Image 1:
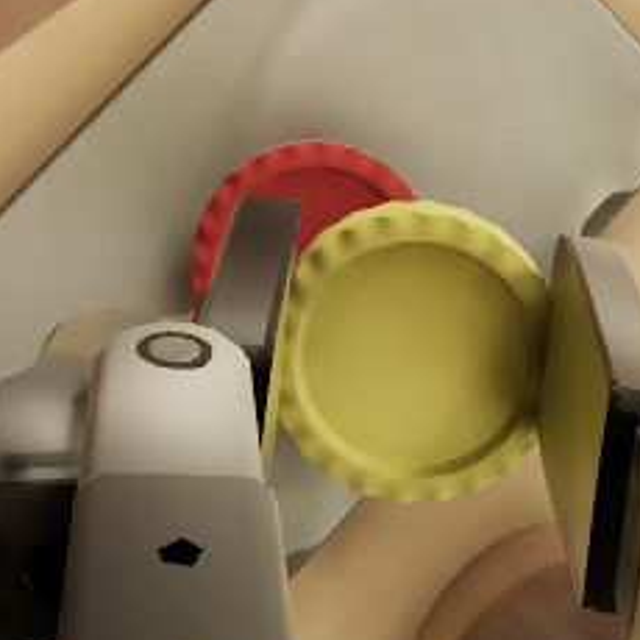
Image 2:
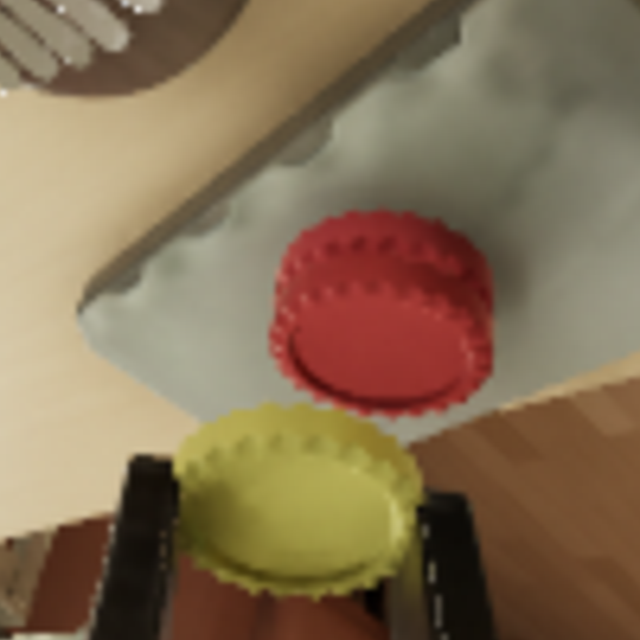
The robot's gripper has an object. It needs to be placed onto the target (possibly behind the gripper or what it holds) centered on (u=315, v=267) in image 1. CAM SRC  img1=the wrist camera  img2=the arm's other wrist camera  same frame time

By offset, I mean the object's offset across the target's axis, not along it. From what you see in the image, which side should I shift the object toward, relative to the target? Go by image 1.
The left
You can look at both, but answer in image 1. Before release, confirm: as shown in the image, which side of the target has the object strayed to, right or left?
Right
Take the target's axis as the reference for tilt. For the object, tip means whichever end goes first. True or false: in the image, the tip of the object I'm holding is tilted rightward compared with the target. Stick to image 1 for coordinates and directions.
True
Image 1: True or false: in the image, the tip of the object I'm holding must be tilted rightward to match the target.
False
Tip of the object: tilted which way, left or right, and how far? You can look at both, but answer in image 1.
7° to the right
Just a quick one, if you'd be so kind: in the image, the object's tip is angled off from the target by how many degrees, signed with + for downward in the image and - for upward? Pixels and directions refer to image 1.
-9°
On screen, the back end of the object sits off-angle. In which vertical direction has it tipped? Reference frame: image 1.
Down
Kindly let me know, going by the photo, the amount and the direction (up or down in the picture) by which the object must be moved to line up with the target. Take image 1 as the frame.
Up, 4.5 mm
